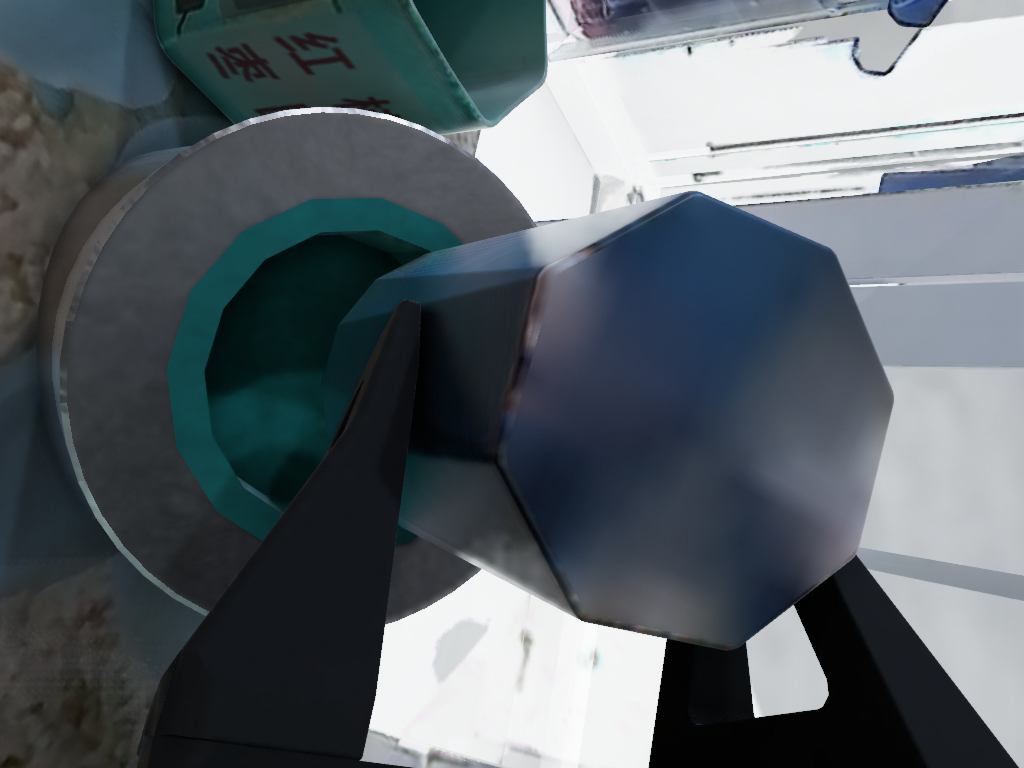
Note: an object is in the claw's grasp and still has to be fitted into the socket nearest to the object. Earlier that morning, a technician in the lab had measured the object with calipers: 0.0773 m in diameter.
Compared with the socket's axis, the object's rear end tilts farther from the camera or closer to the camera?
closer
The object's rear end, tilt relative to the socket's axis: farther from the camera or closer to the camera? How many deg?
13 degrees closer
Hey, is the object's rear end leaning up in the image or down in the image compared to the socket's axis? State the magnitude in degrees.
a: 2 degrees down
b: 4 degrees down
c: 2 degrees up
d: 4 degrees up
c
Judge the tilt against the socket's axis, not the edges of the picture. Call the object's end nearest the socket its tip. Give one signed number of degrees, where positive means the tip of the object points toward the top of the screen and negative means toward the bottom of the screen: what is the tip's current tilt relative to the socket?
-2
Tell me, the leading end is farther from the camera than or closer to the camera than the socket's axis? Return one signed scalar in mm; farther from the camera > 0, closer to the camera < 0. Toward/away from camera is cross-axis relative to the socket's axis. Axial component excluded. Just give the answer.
25.5
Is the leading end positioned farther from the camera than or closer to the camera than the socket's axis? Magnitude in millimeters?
25.5 mm farther
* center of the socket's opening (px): [362, 381]
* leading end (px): [467, 394]
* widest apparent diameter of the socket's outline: 302 px
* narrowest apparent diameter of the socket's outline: 281 px
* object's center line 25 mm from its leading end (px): [497, 398]
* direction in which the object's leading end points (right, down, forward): [-0.34, -0.02, 0.94]
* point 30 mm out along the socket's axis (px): [409, 396]
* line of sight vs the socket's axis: 22 degrees
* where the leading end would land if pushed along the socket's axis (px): [448, 389]
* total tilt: 14 degrees
